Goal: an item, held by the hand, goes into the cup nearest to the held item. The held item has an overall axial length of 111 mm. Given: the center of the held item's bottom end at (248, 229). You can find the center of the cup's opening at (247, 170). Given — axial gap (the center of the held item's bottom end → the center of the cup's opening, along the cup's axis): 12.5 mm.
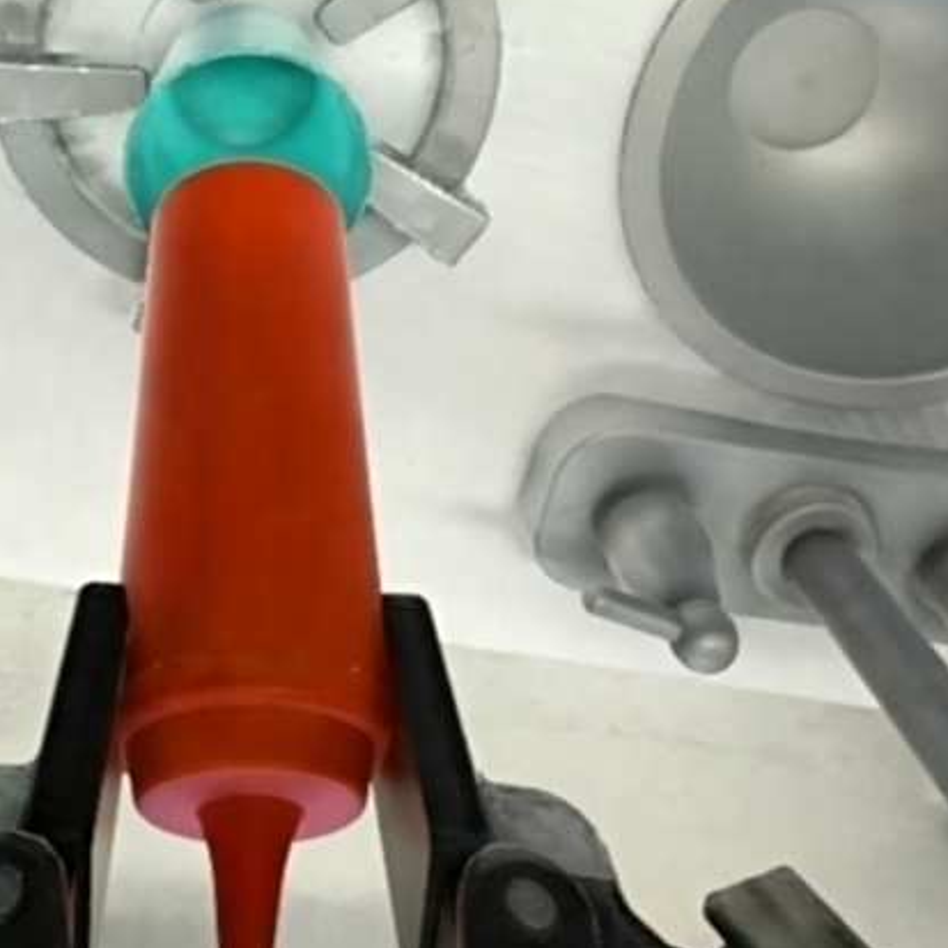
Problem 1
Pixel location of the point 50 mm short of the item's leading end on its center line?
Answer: (249, 481)

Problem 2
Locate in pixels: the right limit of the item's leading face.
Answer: (344, 226)

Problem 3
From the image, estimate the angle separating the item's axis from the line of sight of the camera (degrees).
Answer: 46 degrees

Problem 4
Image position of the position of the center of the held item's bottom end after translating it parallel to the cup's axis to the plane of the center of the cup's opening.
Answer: (246, 202)

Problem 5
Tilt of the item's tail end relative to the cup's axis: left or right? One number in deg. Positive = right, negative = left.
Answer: -2

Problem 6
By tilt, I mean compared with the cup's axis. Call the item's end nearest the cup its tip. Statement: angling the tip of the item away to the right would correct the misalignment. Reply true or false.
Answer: false

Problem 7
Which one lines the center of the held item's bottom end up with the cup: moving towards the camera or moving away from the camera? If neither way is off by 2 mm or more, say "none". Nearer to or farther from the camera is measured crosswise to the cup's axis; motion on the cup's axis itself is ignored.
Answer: Towards

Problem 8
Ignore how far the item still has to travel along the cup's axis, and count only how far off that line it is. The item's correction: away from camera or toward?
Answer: Toward the camera.

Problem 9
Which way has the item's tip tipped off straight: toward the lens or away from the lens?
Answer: Toward the lens, by 22°.
